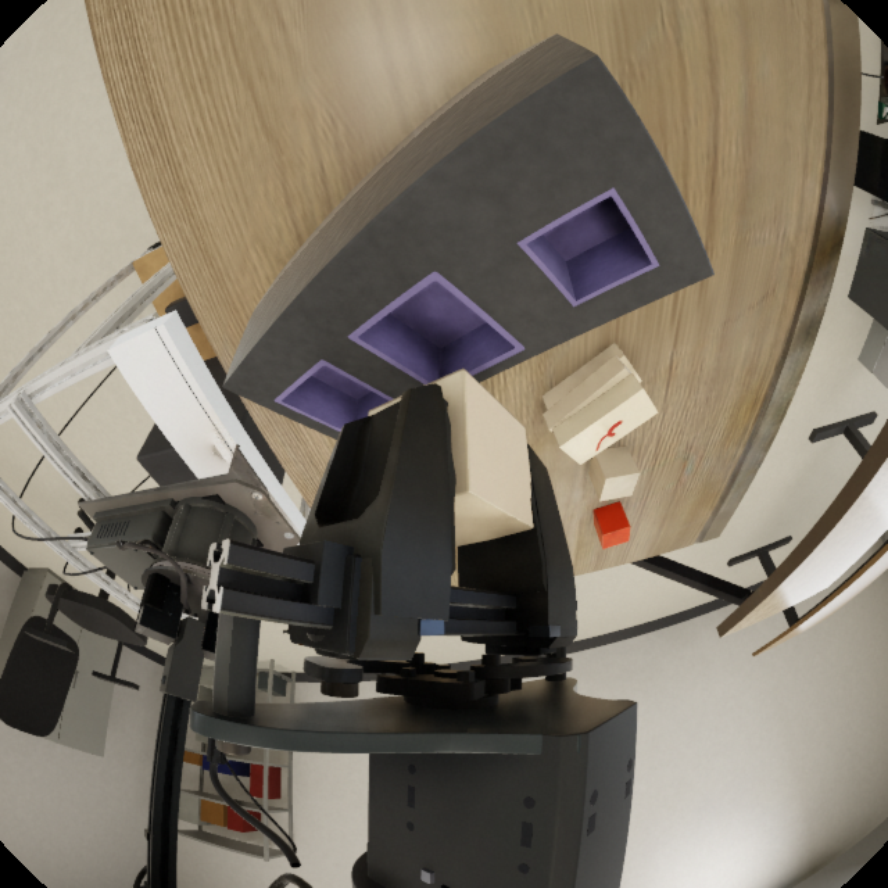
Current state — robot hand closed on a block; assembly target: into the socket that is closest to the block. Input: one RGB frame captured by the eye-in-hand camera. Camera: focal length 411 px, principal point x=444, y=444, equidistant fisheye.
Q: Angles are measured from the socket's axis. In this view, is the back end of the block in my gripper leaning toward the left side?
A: No

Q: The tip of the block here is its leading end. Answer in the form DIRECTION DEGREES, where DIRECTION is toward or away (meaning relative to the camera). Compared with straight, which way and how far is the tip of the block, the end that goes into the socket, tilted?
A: away 2

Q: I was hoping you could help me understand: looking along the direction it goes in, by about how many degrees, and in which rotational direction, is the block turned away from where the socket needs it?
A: 8° clockwise

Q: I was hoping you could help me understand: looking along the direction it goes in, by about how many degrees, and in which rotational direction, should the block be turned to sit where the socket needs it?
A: 8° counterclockwise

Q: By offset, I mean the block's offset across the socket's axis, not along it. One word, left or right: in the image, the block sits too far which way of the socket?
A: right

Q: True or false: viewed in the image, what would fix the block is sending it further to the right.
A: False

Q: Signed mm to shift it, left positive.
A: 4.6 mm
